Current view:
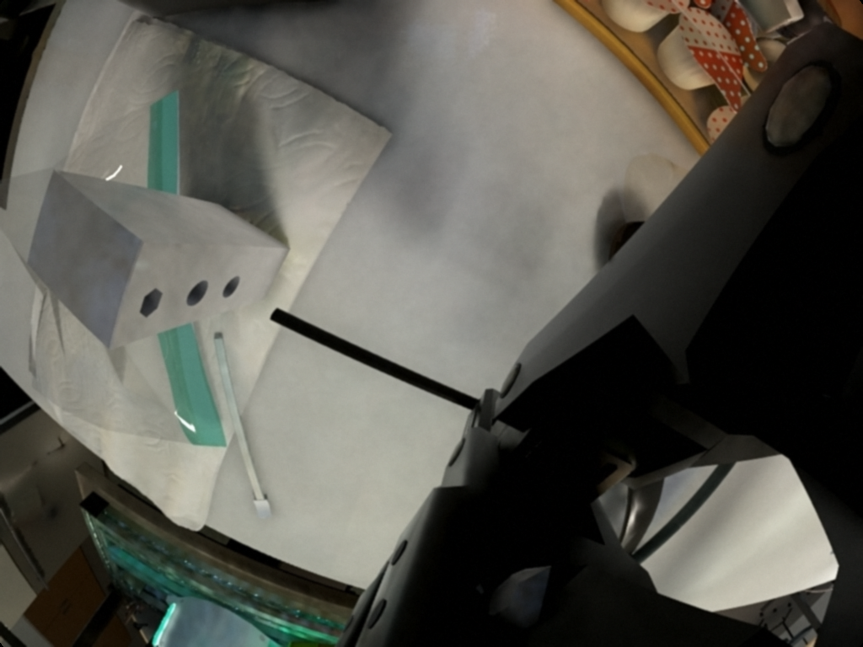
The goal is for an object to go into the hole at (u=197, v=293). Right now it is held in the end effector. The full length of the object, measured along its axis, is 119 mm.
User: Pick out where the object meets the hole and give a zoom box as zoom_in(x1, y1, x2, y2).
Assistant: zoom_in(100, 200, 400, 500)
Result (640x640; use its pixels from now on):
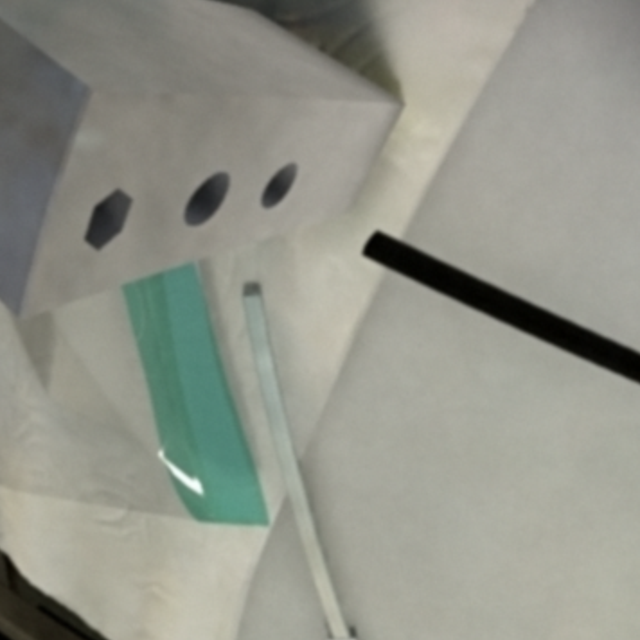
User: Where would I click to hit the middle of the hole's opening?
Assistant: x=207, y=199
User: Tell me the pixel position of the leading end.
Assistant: x=370, y=243
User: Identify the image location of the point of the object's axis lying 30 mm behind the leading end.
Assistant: x=583, y=343
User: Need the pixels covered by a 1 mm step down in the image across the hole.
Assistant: 7.7
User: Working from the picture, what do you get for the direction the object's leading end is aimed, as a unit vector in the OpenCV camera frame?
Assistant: [-0.89, -0.42, -0.15]
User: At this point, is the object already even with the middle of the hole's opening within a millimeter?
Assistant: No
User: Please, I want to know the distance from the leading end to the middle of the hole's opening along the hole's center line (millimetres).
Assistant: 21.9 mm
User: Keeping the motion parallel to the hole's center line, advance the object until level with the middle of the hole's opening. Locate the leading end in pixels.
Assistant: x=240, y=158
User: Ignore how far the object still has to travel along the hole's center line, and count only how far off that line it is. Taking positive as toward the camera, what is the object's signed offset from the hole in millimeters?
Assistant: -2.2 mm
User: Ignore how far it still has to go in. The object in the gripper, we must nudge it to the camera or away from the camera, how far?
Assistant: To the camera, 2.2 mm.
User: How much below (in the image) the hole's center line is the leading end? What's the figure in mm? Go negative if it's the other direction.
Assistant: -6.9
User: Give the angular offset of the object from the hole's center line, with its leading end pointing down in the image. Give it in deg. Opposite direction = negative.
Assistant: +6
